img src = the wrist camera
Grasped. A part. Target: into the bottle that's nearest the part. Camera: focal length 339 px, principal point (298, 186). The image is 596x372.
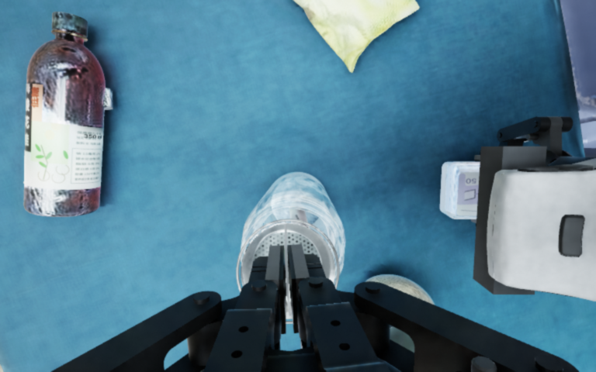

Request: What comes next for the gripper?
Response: Tilt the part's back end 5° to the left and 11° further from the camera, pivoting on its leading end. Shift the part 2 mm to the right and 2 mm nearer to the camera. Then guide it straight in.
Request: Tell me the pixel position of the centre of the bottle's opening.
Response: (292, 255)
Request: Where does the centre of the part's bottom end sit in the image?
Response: (286, 266)
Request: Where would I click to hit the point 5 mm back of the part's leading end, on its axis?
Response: (287, 267)
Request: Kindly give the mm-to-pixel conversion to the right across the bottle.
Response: 1.8
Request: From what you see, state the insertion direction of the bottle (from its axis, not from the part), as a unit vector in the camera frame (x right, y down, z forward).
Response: [0.01, -0.12, 0.99]
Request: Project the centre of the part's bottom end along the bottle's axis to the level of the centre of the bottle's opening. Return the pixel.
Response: (287, 258)
